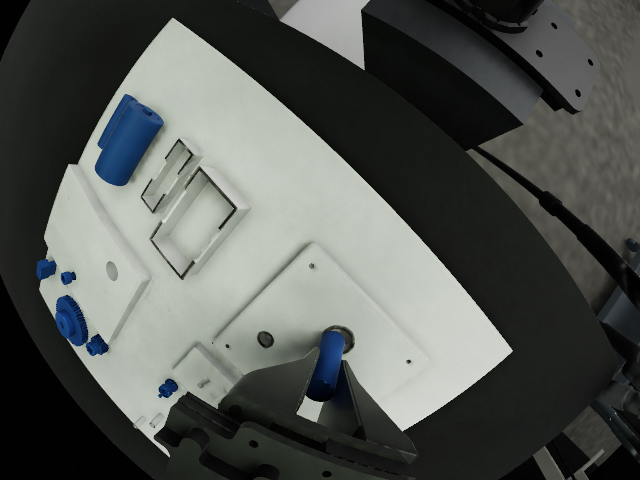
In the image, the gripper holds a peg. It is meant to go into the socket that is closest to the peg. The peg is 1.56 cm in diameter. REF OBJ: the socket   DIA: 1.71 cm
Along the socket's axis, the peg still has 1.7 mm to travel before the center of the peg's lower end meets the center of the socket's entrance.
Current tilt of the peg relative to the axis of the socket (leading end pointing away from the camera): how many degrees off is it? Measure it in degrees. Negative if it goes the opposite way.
-4

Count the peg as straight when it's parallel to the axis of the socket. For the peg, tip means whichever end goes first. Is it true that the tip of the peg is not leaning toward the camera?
No

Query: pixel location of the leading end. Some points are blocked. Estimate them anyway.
(332, 340)

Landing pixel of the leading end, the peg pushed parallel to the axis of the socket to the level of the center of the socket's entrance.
(333, 339)

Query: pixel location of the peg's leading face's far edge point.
(330, 350)

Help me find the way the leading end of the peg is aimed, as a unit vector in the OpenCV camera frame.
[0.18, -0.21, 0.96]

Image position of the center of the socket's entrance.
(337, 340)

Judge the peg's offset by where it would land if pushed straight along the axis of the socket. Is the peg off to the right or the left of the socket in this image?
The left

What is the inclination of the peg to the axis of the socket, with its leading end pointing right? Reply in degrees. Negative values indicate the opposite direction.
0
